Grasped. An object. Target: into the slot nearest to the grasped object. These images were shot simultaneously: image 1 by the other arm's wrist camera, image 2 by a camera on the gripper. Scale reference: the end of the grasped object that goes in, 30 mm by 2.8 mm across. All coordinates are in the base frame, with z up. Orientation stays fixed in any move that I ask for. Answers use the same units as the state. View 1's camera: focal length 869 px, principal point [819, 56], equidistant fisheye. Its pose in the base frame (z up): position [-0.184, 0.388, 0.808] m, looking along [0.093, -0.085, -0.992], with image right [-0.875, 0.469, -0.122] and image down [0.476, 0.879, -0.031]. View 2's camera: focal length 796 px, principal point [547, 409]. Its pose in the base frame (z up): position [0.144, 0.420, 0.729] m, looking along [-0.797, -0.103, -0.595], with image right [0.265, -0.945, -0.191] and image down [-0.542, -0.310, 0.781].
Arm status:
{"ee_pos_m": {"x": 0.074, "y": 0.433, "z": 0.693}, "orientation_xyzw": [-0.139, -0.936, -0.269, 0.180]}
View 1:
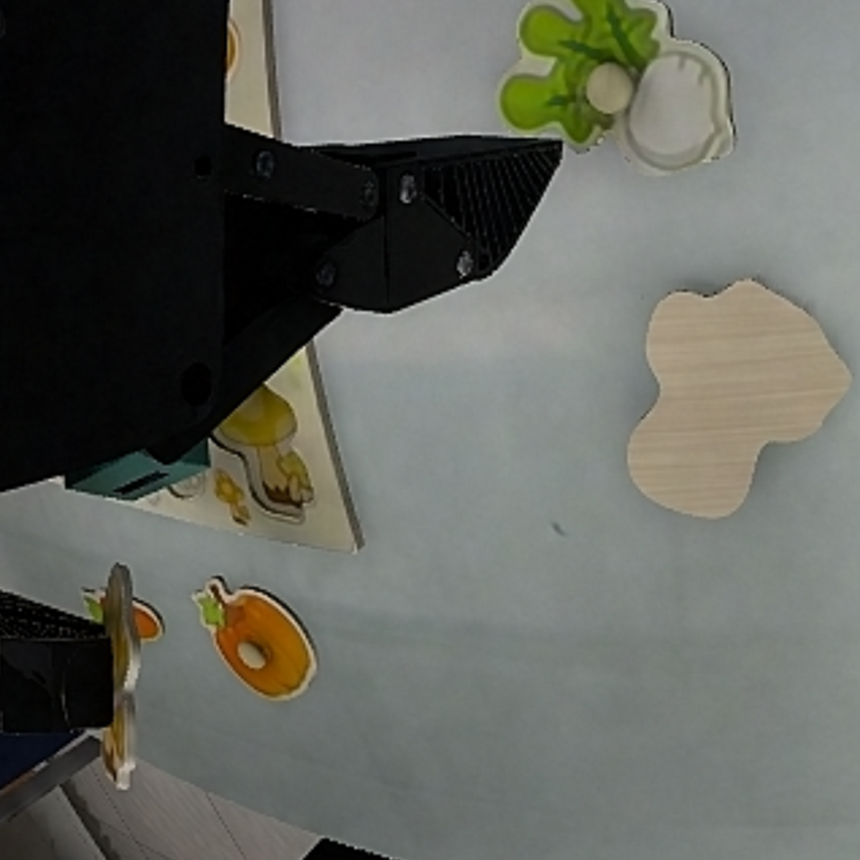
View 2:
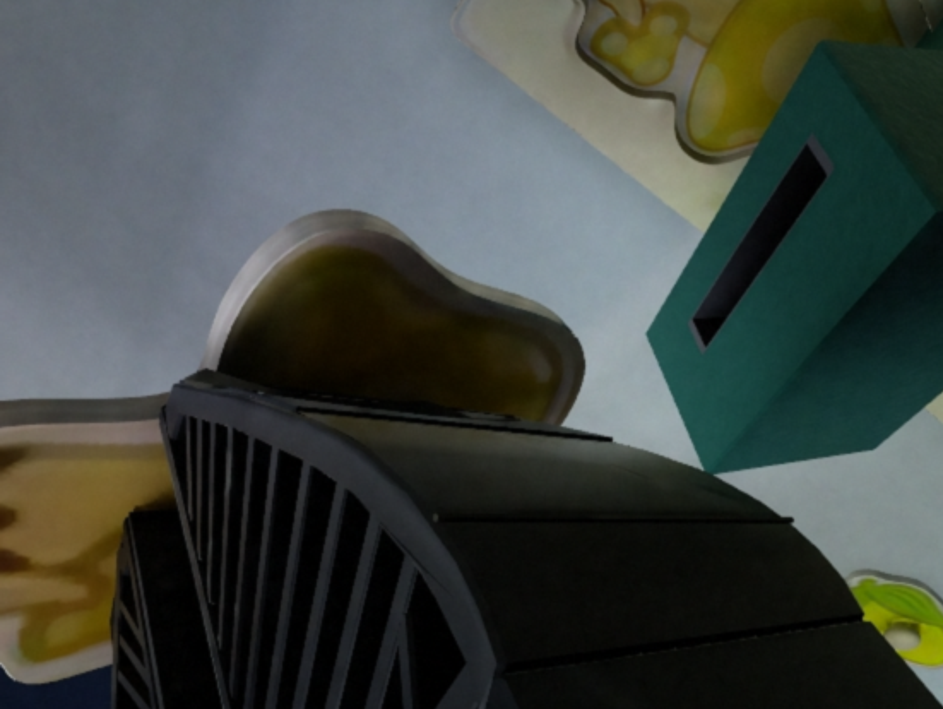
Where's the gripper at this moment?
{"x": 0.074, "y": 0.433, "z": 0.693}

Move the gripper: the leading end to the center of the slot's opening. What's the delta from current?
{"x": 0.003, "y": -0.019, "z": -0.025}

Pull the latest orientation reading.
[-0.139, -0.936, -0.269, 0.180]
